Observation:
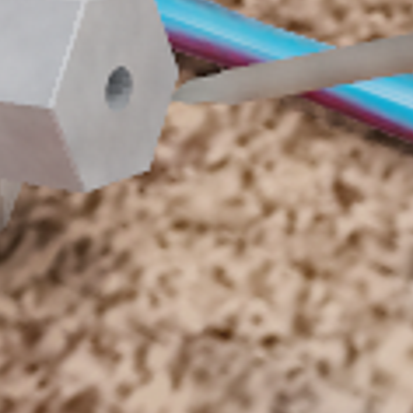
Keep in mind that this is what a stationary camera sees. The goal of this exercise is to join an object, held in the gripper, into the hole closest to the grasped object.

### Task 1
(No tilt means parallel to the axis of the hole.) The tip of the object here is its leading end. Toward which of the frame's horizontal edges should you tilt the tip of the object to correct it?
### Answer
Toward the top edge
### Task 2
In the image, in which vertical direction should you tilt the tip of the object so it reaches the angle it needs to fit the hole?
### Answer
Up
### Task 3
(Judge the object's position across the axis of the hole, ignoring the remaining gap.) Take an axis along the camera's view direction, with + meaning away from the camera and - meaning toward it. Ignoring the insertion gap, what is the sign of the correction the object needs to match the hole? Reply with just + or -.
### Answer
-
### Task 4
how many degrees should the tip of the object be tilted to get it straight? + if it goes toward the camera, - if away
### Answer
+7°
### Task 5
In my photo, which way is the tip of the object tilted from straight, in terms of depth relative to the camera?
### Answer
Away from the camera
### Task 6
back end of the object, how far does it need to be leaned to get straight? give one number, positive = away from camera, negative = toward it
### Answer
+7°
